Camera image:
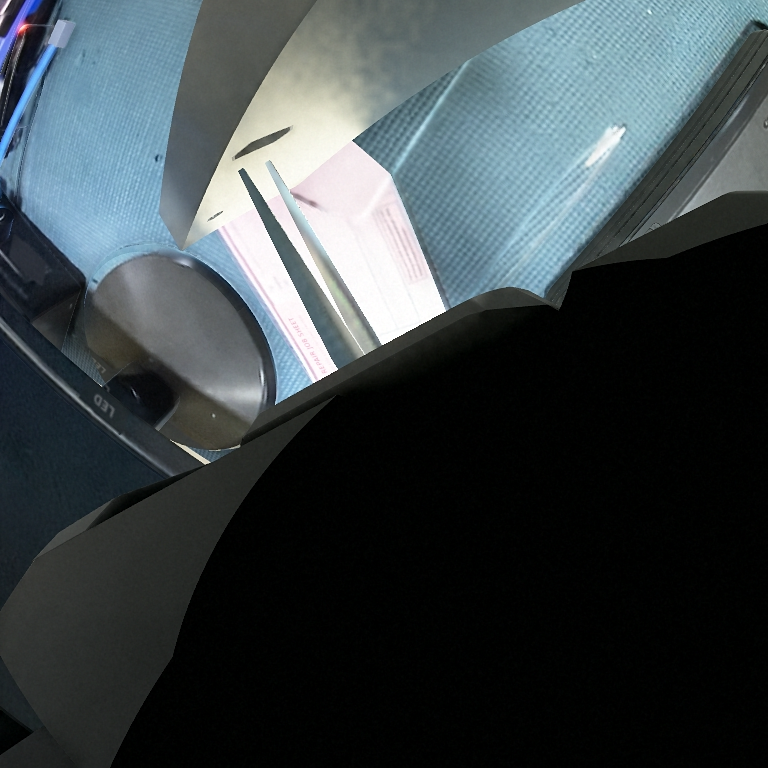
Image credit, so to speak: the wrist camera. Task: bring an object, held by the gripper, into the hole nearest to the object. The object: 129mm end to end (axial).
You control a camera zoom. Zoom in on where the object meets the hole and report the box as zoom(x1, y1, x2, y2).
zoom(170, 50, 360, 240)
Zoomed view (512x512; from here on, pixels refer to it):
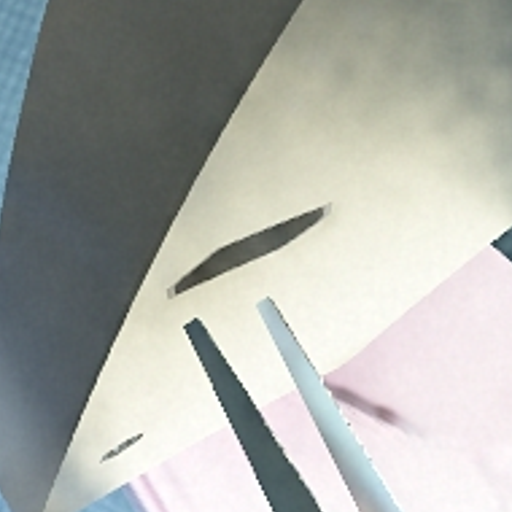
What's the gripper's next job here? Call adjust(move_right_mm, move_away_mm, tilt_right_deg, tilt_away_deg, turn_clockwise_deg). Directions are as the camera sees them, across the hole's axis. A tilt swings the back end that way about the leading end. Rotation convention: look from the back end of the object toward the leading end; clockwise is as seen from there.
adjust(4.6, 0.0, 0, 14, 0)
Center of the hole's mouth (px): (250, 248)
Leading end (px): (227, 310)
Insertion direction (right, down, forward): [-0.46, -0.79, -0.41]
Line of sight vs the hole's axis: 75°
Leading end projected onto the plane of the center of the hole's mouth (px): (205, 274)
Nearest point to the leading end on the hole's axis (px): (271, 284)
